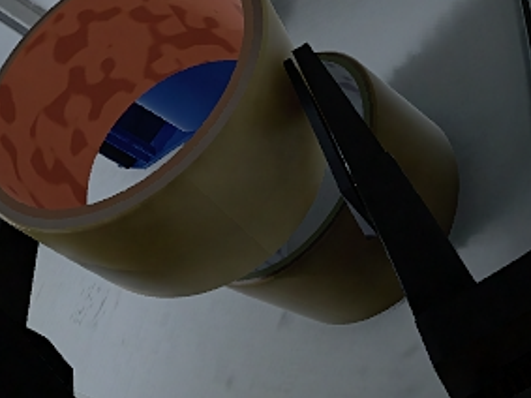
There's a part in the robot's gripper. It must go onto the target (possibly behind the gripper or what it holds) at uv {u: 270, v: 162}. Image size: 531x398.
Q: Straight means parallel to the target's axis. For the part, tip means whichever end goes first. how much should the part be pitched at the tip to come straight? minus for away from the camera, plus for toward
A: +24°
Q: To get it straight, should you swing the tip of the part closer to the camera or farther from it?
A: closer
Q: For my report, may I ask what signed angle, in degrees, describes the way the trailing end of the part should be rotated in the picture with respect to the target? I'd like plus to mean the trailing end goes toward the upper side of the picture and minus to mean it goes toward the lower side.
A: -11°
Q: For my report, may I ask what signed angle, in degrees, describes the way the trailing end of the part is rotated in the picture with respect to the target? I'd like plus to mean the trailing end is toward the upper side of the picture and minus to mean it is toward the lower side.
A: +11°
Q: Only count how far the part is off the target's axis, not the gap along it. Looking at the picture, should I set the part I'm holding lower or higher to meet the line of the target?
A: higher
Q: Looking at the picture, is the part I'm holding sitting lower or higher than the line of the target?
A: lower
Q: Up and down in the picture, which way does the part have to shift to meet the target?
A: Up
